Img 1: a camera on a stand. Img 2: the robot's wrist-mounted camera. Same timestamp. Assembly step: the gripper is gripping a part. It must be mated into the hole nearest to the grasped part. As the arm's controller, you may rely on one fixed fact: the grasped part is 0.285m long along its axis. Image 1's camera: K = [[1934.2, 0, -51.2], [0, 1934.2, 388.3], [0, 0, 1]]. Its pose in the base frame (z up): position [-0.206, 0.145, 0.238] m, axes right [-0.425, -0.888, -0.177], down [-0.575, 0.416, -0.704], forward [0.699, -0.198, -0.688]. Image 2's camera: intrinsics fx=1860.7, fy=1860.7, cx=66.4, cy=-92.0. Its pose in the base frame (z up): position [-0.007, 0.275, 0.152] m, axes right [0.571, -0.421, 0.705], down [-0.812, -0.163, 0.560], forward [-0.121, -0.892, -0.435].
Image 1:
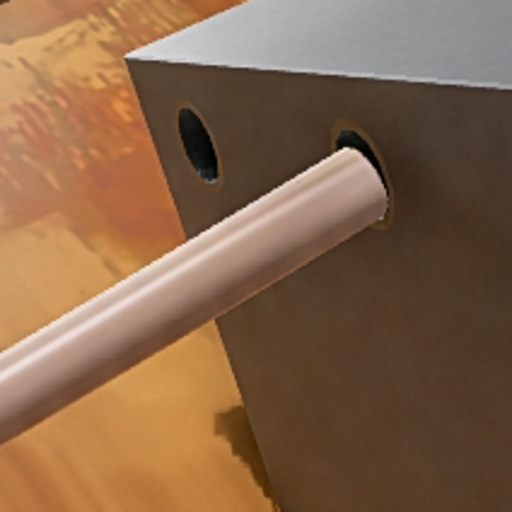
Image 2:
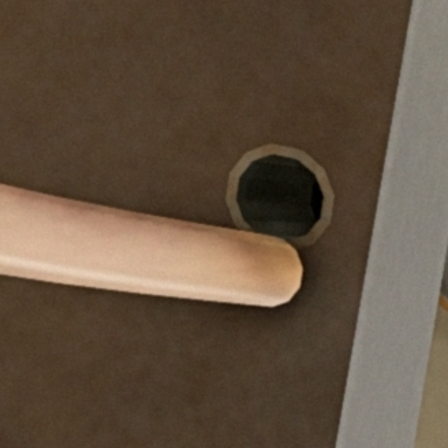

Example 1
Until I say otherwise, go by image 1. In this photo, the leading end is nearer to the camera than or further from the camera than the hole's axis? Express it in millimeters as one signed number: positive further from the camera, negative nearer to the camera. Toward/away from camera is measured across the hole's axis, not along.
-9
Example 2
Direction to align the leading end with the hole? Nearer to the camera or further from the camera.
further
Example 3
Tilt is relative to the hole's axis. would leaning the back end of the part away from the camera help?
no
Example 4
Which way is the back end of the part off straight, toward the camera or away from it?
Away from the camera, by 4°.
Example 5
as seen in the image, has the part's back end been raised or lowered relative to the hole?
it's been lowered.
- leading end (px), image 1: [367, 180]
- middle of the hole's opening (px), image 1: [362, 174]
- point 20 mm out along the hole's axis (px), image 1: [218, 241]
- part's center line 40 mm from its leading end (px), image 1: [70, 351]
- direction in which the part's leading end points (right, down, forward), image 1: [0.86, -0.49, 0.13]
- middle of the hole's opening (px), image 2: [279, 197]
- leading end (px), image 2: [270, 270]
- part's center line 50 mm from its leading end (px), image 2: [73, 245]
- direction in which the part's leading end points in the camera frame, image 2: [0.50, 0.22, 0.84]
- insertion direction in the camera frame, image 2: [0.42, 0.16, 0.89]
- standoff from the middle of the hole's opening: 4 mm
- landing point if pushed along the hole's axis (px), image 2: [280, 270]
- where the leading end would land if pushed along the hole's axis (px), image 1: [396, 166]
